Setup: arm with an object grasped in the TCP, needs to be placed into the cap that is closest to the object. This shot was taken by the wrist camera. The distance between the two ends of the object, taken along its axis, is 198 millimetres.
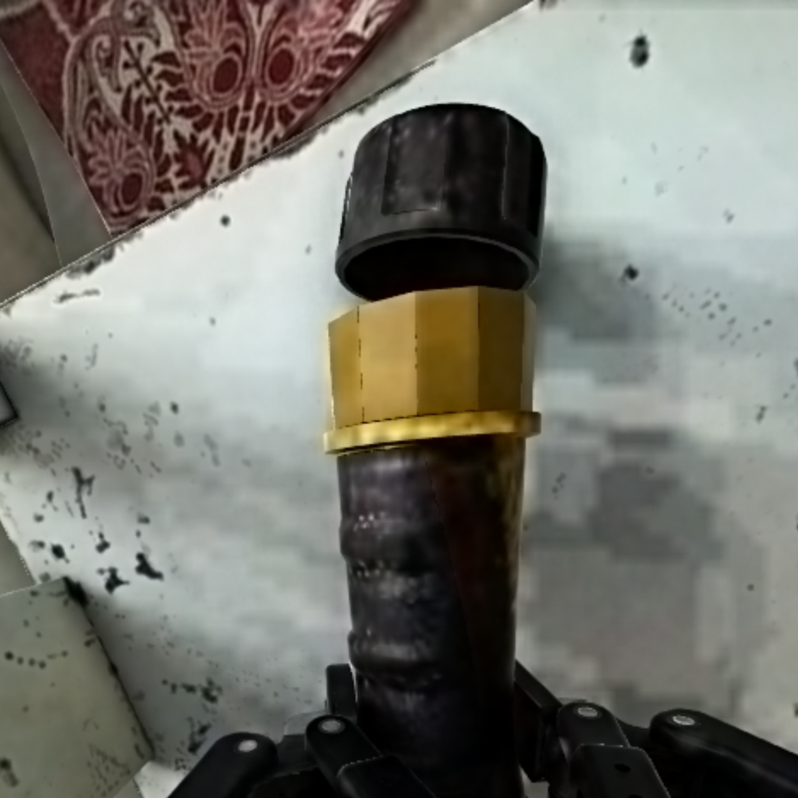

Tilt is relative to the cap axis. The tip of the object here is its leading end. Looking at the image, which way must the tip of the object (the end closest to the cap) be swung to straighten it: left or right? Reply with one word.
right
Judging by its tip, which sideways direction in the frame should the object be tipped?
Right
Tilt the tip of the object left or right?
Right
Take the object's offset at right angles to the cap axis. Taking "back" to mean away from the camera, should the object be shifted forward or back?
back
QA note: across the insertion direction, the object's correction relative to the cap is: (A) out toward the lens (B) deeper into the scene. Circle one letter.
B
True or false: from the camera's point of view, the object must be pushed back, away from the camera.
True
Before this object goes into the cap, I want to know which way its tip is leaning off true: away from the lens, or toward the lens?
Toward the lens
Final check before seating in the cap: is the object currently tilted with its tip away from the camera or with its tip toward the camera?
It is tilted with its tip 2° toward the camera.
